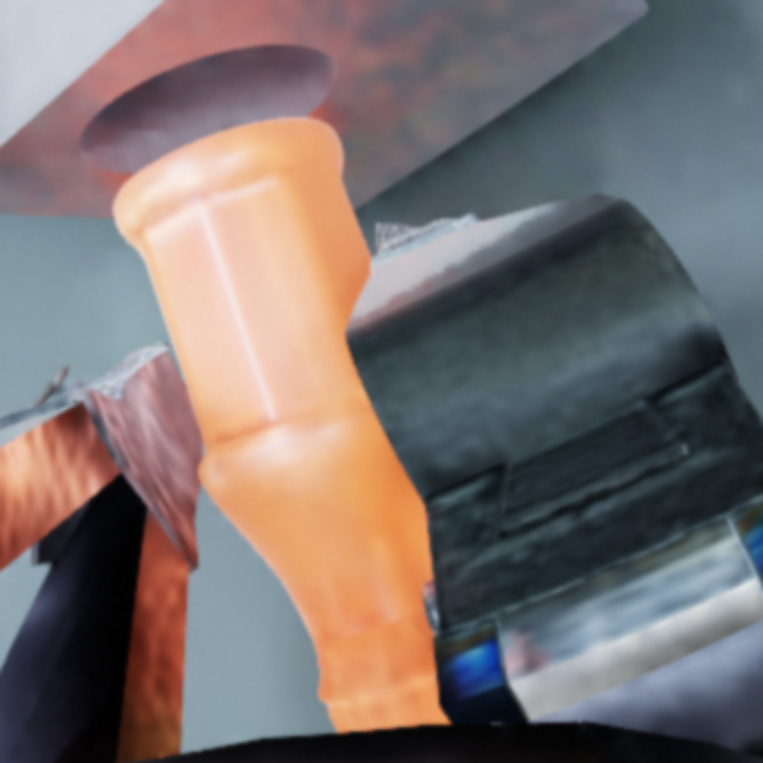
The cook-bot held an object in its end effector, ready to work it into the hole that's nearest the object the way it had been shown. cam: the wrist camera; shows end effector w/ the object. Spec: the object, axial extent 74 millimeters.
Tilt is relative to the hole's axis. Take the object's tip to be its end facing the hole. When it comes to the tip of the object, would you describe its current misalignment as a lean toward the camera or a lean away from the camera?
Toward

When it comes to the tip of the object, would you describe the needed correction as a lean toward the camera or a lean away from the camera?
Away

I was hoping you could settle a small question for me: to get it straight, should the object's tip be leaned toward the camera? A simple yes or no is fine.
No

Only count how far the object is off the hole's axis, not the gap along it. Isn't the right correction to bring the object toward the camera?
Yes

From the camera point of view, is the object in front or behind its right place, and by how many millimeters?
Behind, 13.6 mm

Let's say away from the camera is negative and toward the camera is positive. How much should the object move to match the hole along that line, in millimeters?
+13.6 mm
